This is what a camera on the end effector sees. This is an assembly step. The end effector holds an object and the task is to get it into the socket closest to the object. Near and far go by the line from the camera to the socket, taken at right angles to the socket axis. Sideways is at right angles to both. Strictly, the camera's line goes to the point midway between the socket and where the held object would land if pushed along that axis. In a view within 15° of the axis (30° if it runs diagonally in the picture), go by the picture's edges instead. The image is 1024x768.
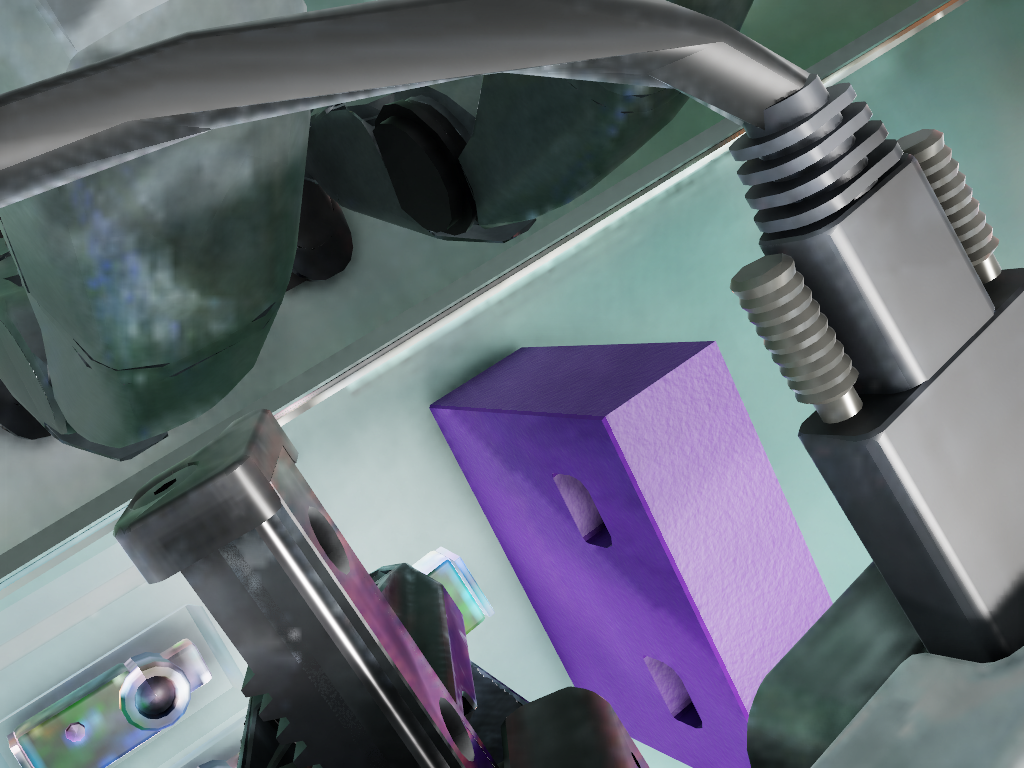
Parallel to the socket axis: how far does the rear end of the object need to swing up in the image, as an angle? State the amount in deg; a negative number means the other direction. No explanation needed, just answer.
2.8

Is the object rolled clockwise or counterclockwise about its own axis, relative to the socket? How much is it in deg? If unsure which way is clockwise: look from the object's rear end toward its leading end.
Clockwise, 2.6°

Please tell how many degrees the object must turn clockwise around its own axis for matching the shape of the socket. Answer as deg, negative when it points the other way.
-2.6

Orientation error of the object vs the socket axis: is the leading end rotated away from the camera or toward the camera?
Toward

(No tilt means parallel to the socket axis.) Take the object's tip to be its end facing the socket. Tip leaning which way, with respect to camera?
Toward the camera.

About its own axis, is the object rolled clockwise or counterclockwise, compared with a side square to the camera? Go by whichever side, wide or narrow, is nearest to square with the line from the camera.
Clockwise
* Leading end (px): [468, 579]
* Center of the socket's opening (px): [583, 511]
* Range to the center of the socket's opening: 20.2 cm
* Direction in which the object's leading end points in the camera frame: [0.76, -0.56, 0.32]
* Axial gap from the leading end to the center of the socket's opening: 23.6 mm
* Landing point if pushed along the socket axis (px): [578, 500]
